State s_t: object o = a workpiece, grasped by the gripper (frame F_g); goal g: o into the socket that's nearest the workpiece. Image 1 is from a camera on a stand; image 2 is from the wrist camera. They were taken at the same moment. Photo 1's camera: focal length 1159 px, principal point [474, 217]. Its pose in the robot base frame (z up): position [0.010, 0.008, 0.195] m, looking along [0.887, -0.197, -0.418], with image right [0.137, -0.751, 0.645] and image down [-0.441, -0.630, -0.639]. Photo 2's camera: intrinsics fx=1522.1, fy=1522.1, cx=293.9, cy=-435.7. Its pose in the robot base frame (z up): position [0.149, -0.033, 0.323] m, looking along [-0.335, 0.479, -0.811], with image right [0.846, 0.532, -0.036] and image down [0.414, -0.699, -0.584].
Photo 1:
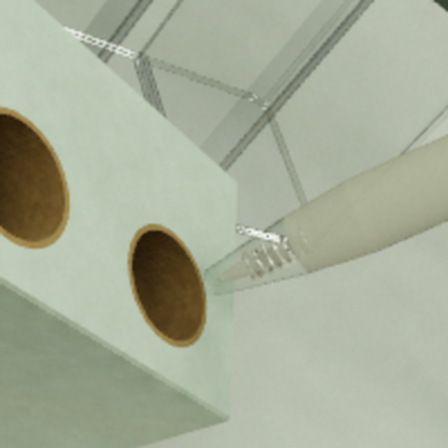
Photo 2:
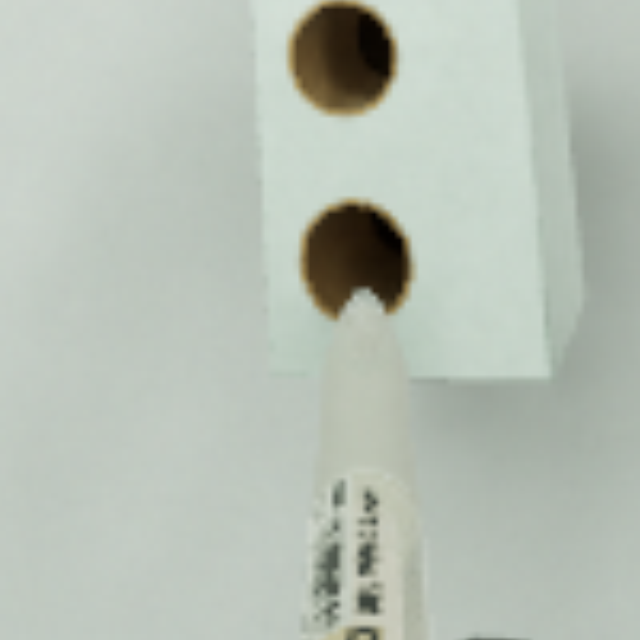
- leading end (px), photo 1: [209, 283]
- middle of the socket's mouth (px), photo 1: [169, 285]
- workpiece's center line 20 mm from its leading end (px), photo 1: [354, 219]
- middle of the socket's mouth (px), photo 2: [355, 262]
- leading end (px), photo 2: [364, 303]
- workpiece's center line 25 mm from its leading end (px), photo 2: [365, 385]
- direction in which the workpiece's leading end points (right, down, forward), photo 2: [0.04, 0.11, 0.99]
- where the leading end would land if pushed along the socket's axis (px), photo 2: [369, 298]
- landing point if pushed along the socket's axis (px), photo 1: [191, 289]

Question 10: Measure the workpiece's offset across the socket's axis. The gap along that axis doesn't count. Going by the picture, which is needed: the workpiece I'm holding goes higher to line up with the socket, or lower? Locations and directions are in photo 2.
higher

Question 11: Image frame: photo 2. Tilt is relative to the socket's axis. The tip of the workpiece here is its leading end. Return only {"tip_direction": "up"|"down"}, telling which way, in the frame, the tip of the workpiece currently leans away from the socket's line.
{"tip_direction": "up"}

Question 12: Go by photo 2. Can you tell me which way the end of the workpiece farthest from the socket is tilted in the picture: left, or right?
Right

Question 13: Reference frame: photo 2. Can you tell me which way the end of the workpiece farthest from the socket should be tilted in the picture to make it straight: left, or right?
Left

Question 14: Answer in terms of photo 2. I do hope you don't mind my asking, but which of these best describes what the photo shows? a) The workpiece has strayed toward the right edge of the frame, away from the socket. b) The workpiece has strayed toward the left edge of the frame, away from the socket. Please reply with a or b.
a

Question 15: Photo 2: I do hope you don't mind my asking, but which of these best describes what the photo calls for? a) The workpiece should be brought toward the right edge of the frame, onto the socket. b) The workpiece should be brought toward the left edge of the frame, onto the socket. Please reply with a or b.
b

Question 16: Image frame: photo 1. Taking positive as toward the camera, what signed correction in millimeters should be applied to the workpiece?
+4.4 mm

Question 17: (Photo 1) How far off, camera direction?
4.4 mm too far from the camera.
